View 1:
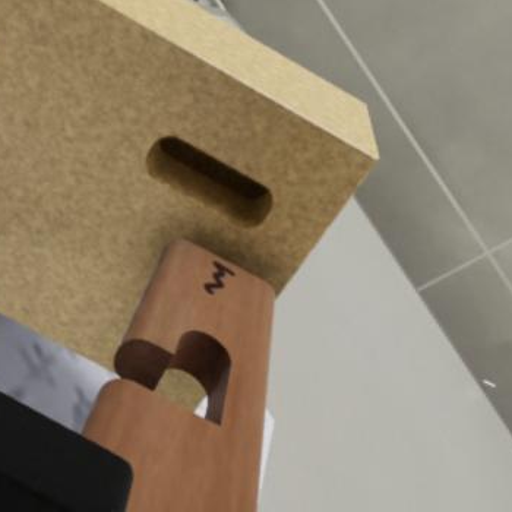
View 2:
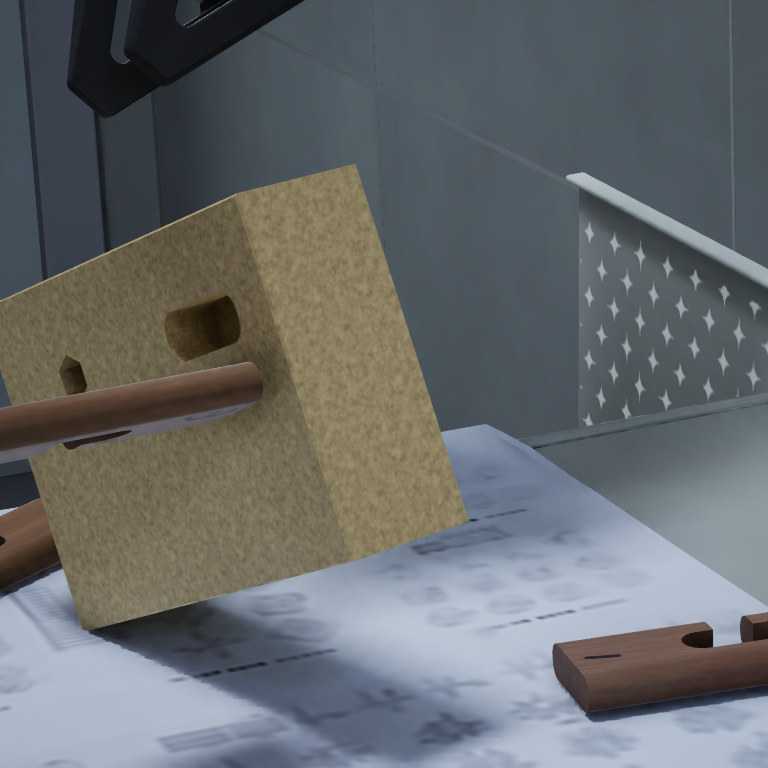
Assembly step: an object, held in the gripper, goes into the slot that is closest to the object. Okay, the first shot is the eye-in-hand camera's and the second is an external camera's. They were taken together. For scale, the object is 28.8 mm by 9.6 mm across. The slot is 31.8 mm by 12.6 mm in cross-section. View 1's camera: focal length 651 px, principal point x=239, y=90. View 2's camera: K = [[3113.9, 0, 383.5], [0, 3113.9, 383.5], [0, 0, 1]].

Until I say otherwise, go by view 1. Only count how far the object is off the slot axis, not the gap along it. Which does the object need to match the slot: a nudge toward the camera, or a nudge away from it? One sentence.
It needs a nudge toward the camera.
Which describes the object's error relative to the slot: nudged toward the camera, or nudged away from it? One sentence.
It's nudged away from the camera.
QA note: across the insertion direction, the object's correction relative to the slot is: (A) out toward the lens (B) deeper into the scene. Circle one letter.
A
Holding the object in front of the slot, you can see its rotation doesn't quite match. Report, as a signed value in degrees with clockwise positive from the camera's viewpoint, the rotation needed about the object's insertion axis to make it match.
+3 degrees
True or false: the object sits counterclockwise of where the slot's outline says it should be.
True.
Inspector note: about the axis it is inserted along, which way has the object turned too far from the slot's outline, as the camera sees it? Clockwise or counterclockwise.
counterclockwise
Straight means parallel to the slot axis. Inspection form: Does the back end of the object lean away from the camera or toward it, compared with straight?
The back end leans 6° toward the camera.
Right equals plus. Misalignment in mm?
8 mm
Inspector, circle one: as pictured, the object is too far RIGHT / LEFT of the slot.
Right
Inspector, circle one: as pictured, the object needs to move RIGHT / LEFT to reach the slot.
Left
